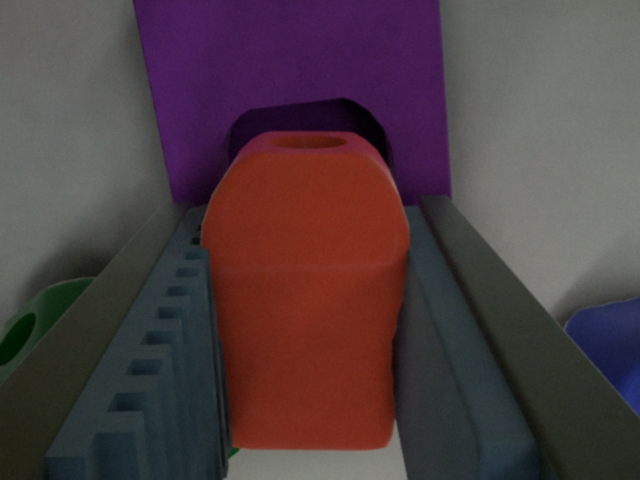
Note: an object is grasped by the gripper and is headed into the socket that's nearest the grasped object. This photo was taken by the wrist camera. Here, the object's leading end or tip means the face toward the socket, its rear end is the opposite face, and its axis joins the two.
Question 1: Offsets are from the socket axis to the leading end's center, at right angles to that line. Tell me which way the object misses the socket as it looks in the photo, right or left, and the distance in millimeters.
Left, 0.7 millimeters
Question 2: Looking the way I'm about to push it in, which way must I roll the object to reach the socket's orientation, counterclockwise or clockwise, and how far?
Counterclockwise, 7.3°.
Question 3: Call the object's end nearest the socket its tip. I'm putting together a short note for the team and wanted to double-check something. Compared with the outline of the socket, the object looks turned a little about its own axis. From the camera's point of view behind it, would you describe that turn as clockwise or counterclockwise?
Clockwise
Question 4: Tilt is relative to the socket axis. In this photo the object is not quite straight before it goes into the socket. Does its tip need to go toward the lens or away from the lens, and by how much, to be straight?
Toward the lens, 2.0°
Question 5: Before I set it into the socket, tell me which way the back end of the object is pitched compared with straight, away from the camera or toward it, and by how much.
Toward the camera by 2.0°
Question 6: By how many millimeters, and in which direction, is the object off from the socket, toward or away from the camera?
1.6 mm away from the camera
